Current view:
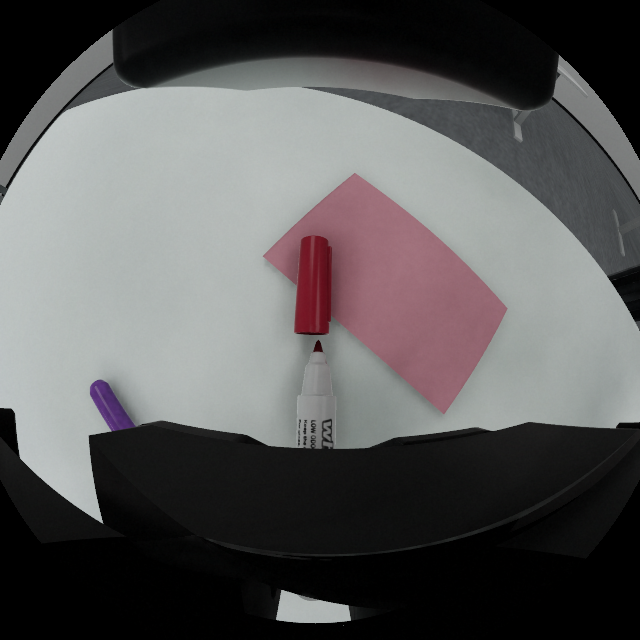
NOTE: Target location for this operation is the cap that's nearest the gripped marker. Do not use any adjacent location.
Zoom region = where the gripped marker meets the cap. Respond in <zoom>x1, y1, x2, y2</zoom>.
<zoom>270, 300, 370, 400</zoom>
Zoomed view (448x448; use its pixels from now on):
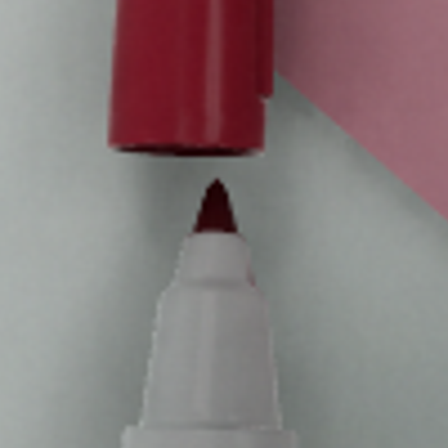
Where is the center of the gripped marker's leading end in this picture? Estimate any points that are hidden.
(216, 178)
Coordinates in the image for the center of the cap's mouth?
(185, 151)
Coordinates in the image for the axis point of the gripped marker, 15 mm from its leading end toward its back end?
(212, 327)
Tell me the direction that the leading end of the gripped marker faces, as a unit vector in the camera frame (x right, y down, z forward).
[0.02, -0.93, 0.36]
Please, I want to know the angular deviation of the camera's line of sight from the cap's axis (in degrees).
86
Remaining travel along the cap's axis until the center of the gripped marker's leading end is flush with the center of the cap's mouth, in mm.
2.5 mm
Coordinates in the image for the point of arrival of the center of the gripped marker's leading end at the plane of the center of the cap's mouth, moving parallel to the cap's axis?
(217, 153)
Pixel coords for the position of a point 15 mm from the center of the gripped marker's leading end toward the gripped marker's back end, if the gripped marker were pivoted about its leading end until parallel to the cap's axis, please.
(212, 328)
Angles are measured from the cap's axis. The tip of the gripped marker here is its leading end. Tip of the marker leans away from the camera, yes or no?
Yes
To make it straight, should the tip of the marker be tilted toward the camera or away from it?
The tip should be tilted 13° toward the camera.
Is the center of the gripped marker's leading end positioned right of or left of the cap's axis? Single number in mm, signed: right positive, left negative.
+3.1
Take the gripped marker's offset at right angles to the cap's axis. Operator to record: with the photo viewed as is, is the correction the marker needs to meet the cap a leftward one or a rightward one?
Leftward
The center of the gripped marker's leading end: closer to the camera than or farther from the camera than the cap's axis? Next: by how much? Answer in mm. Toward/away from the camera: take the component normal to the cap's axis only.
Can't tell exactly from this view: probably between 8.0 mm closer and 16.0 mm farther. A closer look or another angle would help.
